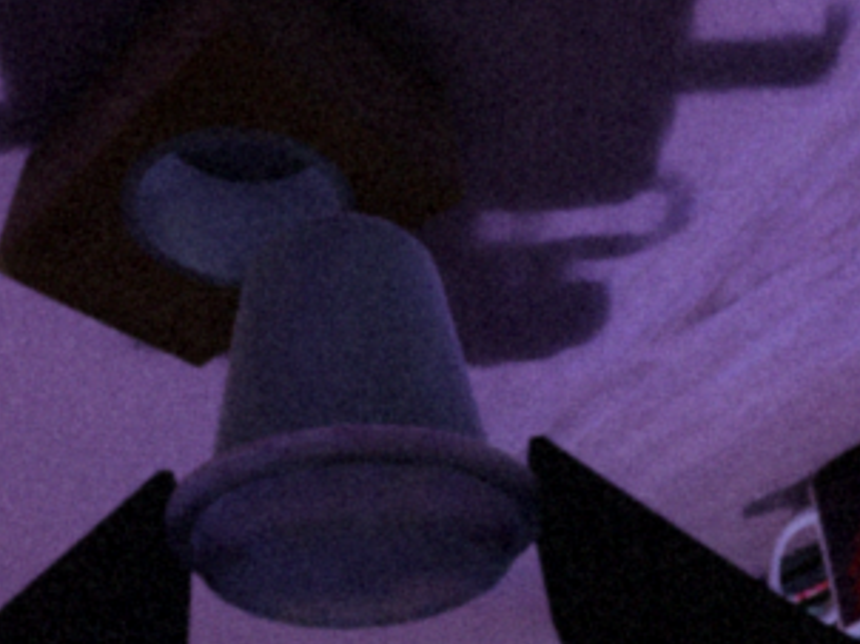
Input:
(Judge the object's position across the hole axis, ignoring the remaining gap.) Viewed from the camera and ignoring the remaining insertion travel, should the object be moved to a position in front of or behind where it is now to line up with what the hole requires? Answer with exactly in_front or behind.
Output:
behind
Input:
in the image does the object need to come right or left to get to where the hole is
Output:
left
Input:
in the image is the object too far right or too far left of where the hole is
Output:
too far right
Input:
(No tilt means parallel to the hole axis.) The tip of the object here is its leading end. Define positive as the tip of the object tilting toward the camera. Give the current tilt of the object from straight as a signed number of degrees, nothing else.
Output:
-7
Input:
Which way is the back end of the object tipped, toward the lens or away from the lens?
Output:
Toward the lens
